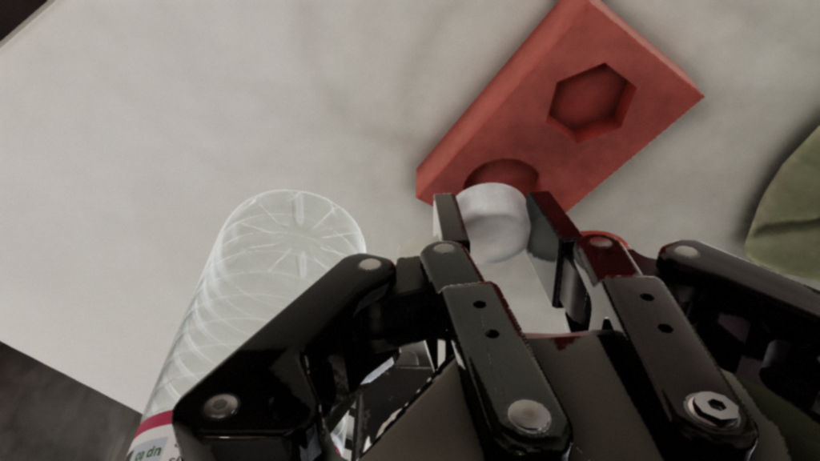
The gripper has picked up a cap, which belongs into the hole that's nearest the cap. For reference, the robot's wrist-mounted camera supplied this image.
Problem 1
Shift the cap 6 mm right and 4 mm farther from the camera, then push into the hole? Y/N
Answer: No. Tilt the cap's back end 4° closer to the camera, pivoting on its leading end. Then make that move, and push it straight in.
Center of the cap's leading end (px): (487,212)
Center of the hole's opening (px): (501,190)
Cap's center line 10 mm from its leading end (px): (490,233)
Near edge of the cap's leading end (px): (482,183)
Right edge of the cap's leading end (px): (527,205)
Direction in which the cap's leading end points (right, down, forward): [-0.01, -0.74, 0.67]
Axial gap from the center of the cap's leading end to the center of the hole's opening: 15 mm
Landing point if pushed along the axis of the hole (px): (483,184)
